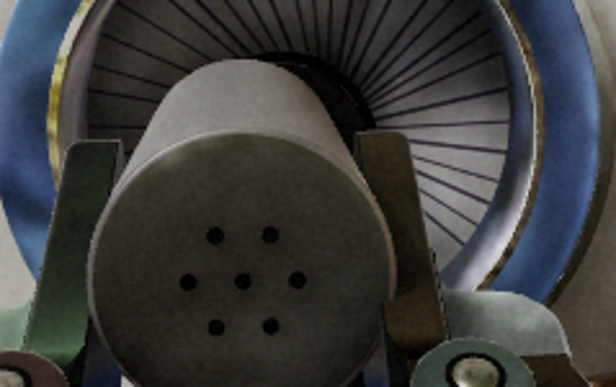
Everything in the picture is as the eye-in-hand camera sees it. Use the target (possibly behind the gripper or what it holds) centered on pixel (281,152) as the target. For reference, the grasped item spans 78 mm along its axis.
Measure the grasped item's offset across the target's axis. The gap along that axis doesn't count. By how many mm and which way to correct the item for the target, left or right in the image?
6.5 mm right

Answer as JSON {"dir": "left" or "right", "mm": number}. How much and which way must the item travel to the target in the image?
{"dir": "right", "mm": 6.5}

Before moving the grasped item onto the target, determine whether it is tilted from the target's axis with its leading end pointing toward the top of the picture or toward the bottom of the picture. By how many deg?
up, 2°

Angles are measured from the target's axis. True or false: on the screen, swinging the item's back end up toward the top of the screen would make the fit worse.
False

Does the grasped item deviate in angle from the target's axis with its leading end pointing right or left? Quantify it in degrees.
left, 3°

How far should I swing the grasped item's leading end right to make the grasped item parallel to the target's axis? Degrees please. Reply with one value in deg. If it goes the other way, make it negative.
3

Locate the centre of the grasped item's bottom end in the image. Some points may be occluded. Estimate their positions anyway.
(241, 153)

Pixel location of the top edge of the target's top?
(281, 63)

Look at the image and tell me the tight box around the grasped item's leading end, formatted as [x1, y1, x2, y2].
[146, 59, 335, 245]

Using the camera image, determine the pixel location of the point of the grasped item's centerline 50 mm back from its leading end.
(242, 220)

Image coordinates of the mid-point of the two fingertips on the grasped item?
(244, 194)

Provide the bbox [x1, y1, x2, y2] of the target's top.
[194, 65, 368, 238]

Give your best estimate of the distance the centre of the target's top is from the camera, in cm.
20.1 cm

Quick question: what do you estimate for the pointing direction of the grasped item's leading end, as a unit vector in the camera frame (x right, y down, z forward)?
[-0.08, -0.14, 0.99]

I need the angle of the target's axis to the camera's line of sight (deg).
7°

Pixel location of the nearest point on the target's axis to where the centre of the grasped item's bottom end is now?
(281, 154)

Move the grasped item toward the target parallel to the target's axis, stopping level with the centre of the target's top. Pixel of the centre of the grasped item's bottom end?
(242, 152)

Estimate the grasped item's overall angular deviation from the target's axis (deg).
4°
